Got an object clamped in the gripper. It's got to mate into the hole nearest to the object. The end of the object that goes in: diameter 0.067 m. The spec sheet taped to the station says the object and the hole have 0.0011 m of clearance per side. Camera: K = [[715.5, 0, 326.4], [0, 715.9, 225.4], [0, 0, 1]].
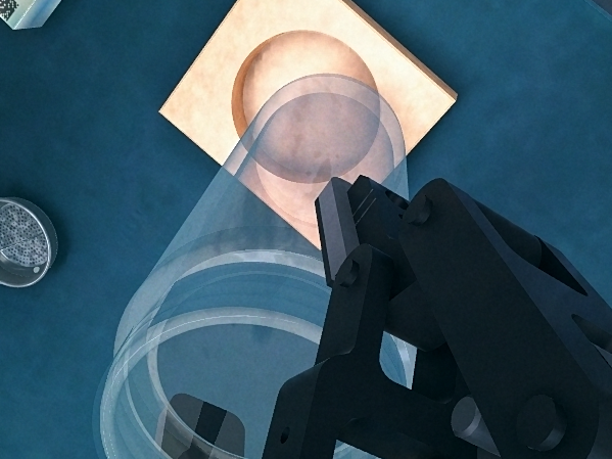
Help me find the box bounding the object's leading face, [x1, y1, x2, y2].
[252, 72, 404, 219]

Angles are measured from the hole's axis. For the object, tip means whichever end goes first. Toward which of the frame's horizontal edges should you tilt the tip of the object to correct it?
Toward the bottom edge

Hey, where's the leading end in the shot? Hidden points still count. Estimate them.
(327, 149)

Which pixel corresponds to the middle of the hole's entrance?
(304, 109)

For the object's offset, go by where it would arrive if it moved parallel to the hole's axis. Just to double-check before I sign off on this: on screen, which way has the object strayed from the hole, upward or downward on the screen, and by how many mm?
Downward, 14 mm

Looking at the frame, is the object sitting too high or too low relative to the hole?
Too low

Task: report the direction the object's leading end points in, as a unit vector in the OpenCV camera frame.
[0.08, -0.40, 0.92]

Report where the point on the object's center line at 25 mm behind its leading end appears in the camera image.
(322, 167)

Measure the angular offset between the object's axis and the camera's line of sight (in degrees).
18°

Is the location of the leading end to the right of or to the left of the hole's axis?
Right

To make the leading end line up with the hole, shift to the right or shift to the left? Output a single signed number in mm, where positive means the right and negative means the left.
-14

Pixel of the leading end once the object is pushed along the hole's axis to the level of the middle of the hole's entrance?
(334, 141)

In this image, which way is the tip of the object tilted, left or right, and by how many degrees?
Left, 8 degrees

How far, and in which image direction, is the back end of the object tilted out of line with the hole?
8° to the right
